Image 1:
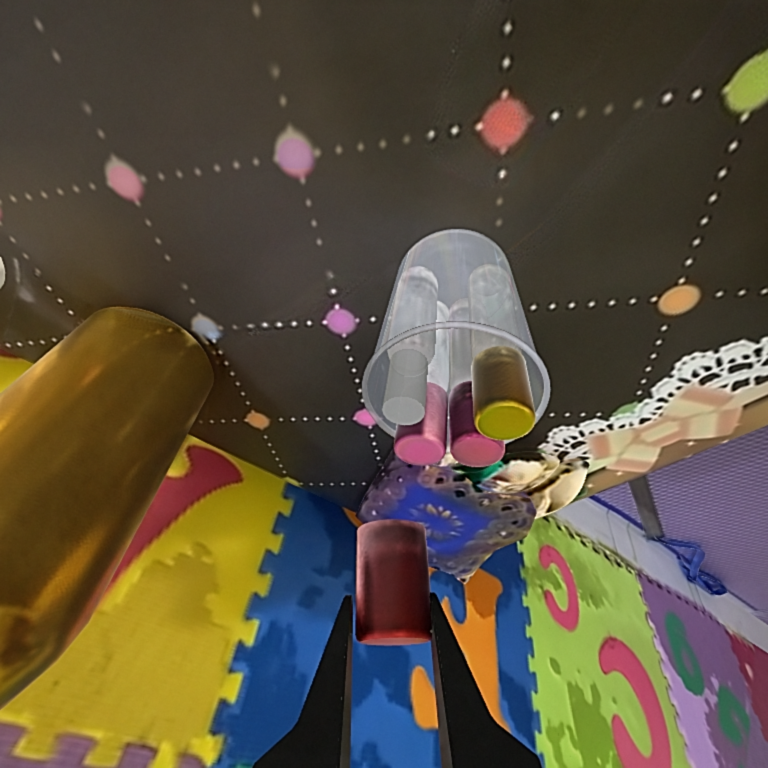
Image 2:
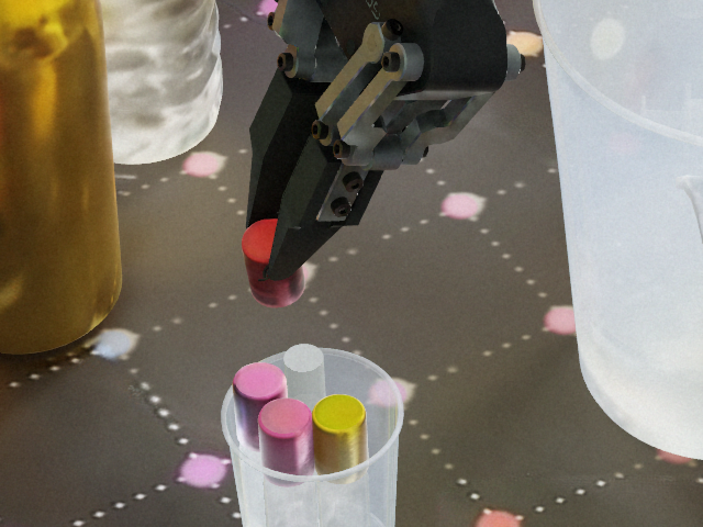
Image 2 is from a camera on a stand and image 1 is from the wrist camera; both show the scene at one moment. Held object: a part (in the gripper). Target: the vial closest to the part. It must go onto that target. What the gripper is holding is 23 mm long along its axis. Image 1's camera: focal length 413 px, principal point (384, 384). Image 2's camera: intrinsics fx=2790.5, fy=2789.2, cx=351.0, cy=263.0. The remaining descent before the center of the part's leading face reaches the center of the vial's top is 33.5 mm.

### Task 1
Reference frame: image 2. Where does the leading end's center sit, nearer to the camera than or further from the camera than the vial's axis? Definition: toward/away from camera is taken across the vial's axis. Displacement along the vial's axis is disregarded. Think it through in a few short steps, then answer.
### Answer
Image 2: leading end at (278, 285), vial at (303, 357)
Image 1: leading end at (391, 530), vial at (403, 411)
Let g be the gap along the axis, d the offset away from image 2's camera, and s the offset to the right in image 2
s ≈ -6.3 mm
In image 2 it looks 22.4 mm out along the axis: 0.71 g + 0.71 d = 22.4
In image 1 it looks 0.4 mm across the axis (right is positive): -0.97 d + 0.24 s = 0.4
Solving: g = 33.5 mm, d = -2.0 mm
Answer: nearer

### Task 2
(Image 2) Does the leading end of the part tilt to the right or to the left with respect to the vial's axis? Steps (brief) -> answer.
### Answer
Leading end at (278, 285)
20 mm back along its center line: (269, 245)
If it were straight, that would be at (274, 237)
The difference has a component of 5.6 px to the left
At about 3.35 px/mm, that's 5.6 / 3.35 = 1.7 mm
Its tail end leans asin(1.7 / 20) = 5° that way, so its leading end points to the right
Answer: right

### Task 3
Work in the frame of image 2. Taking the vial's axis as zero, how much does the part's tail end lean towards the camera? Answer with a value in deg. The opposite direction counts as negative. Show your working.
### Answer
If it were straight, the part would be seen about 47° from end-on
It's seen about 37° from end-on
Its tail end leans 47 - 37 = 10° nearer to the camera, so its leading end points further from the camera
Answer: 10

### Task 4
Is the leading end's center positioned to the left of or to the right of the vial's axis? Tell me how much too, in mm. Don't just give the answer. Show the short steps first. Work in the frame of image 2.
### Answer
Leading end at (278, 285), vial at (303, 357)
Gap along the axis ≈ 33.5 mm
Pushed straight on, it lands at (283, 363)
Its miss has a component of 20.3 px to the left
Scale that way ≈ 3.2 px/mm
Offset = 20.3 / 3.2 = 6.3 mm
Answer: left, 6.3 mm
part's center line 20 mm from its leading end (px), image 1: (394, 623)
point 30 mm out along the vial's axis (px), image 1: (392, 504)
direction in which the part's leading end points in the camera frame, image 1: [-0.02, -0.79, 0.61]
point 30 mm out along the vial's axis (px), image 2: (299, 288)
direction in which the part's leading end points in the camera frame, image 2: [0.11, 0.60, 0.79]
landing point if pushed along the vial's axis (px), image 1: (402, 425)
